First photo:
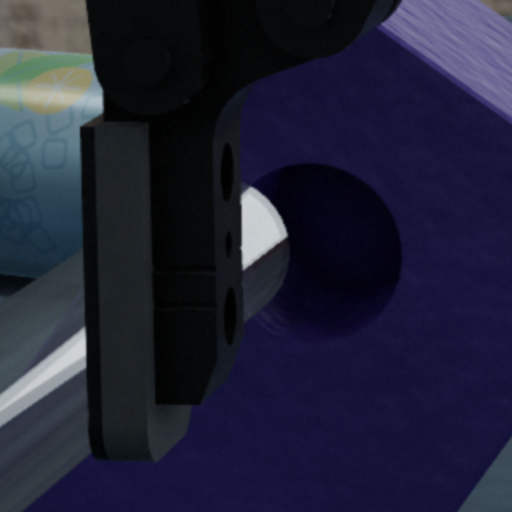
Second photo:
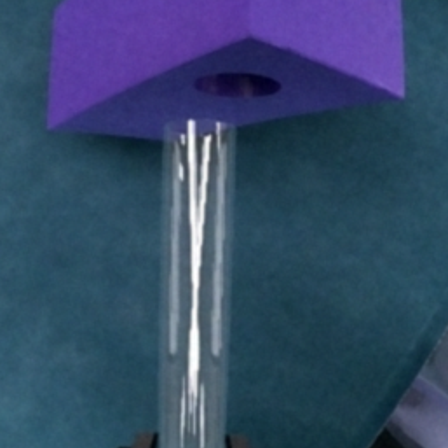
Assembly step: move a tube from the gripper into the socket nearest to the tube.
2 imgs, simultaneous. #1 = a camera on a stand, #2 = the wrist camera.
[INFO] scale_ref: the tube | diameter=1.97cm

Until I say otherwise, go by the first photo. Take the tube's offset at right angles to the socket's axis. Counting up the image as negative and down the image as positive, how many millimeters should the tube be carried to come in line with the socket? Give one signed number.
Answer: +3 mm
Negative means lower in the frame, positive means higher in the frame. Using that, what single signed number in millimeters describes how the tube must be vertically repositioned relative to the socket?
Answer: -3 mm
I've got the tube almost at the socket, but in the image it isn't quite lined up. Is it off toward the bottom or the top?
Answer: top
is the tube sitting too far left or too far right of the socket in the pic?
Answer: too far left
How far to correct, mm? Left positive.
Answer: -10 mm
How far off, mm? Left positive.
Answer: 10 mm
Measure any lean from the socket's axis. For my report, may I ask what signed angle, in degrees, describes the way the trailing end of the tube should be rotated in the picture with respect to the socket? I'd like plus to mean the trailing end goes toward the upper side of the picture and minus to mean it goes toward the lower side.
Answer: -2°
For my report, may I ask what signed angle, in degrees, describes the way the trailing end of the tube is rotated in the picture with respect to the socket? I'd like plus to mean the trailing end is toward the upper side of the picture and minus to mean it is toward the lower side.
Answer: +2°
